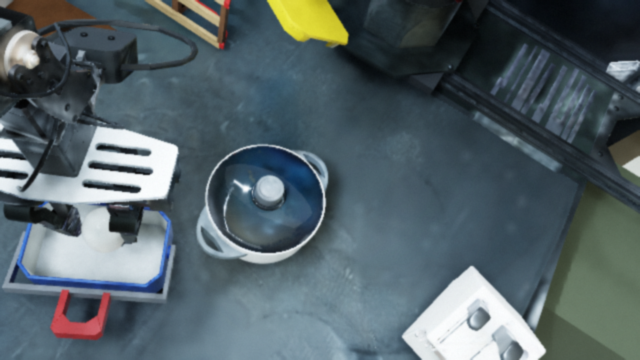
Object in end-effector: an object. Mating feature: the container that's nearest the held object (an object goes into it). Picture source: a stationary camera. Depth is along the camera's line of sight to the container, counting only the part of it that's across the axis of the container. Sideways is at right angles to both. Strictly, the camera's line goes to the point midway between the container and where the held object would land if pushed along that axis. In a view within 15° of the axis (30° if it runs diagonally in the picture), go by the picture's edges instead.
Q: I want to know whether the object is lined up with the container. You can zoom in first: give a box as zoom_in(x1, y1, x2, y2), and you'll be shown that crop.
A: zoom_in(0, 20, 340, 360)
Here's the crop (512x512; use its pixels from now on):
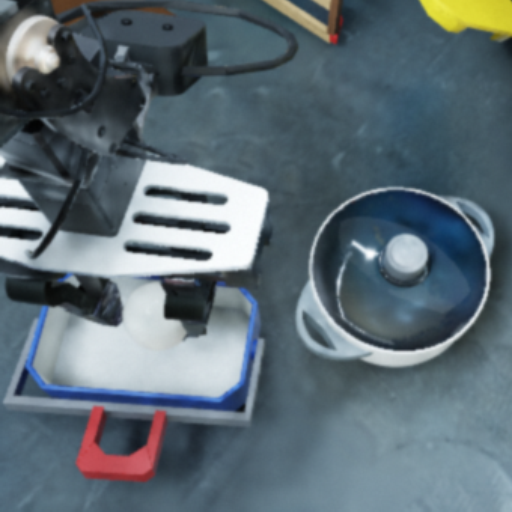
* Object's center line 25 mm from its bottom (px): [149, 305]
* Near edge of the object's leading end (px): [176, 346]
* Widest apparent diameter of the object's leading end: 71 px
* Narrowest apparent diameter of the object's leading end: 60 px

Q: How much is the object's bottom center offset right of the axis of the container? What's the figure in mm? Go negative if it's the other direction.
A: 11.2

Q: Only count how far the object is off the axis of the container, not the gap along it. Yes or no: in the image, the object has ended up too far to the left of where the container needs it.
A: No
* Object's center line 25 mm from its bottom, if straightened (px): [155, 305]
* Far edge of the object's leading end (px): [148, 293]
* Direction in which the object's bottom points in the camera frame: [-0.08, 0.41, 0.91]

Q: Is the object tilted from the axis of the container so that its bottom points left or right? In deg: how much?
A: Right, 6 degrees

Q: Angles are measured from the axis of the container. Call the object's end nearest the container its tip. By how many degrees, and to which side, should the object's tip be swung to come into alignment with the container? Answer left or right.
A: 6 degrees, left
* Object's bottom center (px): [162, 319]
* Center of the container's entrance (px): [146, 333]
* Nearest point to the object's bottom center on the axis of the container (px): [142, 326]

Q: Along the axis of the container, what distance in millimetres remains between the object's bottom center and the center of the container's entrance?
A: Can't tell exactly from this far: about 0 to 50 mm. A closer look would settle it.
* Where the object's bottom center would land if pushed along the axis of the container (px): [165, 326]
